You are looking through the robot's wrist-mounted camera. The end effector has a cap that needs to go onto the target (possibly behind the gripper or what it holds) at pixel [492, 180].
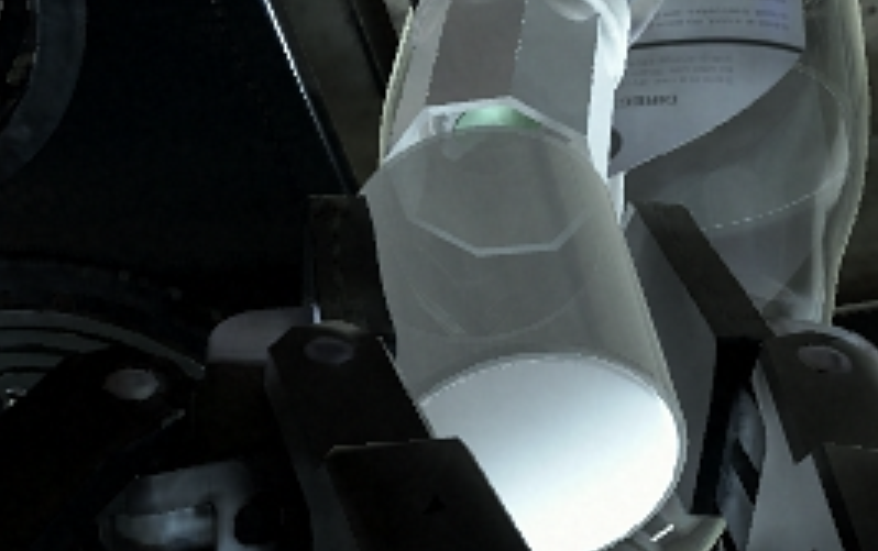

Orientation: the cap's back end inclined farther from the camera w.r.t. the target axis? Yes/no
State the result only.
no

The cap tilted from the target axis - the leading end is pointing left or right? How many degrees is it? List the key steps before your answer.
Leading end at (479, 239)
30 mm back along its center line: (516, 398)
If it were straight, that would be at (446, 421)
The difference has a component of 64.1 px right
At about 8.86 px/mm, that's 64.1 / 8.86 = 7.2 mm
Its back end leans asin(7.2 / 30) = 14° that way, so its leading end points left
Answer: 14° left

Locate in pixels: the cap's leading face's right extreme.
(612, 245)

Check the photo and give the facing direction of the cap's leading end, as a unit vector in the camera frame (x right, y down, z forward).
[-0.02, -0.55, 0.84]

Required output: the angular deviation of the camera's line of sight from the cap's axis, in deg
38

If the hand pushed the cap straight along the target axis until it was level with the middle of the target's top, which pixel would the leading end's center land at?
(488, 188)

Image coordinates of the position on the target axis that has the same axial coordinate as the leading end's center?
(483, 231)
